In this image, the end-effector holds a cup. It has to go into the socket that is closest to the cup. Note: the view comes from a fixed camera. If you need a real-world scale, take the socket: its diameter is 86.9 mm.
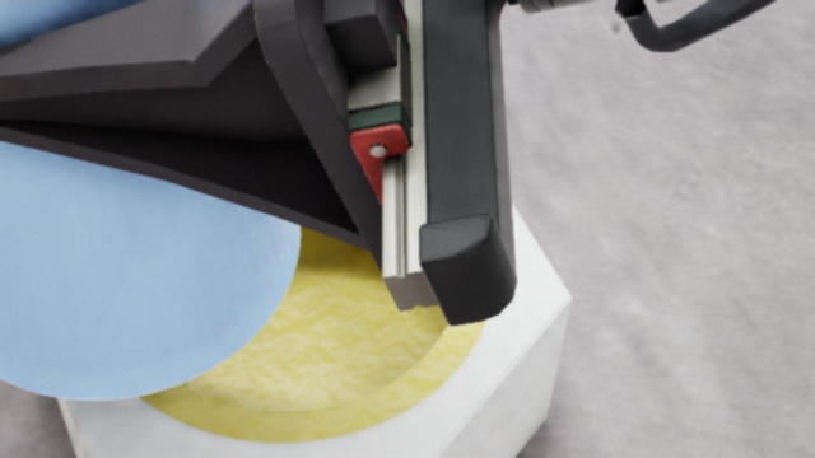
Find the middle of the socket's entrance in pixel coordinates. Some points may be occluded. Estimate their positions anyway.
(288, 265)

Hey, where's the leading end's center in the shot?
(117, 242)

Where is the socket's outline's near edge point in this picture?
(311, 409)

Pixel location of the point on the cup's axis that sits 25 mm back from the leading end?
(99, 173)

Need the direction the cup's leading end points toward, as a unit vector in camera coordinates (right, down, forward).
[-0.01, 0.60, 0.80]

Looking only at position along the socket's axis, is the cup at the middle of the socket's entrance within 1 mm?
No

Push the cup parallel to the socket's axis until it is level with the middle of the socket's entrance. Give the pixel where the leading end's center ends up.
(131, 318)

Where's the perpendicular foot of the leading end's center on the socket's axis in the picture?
(285, 188)

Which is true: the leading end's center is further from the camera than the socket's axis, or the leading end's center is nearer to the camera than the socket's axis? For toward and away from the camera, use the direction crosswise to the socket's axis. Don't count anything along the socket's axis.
Nearer

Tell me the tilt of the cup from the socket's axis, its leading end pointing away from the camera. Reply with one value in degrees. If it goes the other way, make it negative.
3

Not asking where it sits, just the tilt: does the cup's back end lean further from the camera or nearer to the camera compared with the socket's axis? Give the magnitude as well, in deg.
Nearer, 3°

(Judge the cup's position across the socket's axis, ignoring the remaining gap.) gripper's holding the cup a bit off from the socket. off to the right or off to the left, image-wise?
to the left

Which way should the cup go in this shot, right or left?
It should go right.

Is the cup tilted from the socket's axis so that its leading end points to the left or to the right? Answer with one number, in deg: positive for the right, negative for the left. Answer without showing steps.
2

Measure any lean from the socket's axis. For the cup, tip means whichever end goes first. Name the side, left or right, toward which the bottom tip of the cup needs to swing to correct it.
left

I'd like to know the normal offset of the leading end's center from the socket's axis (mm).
41.3 mm
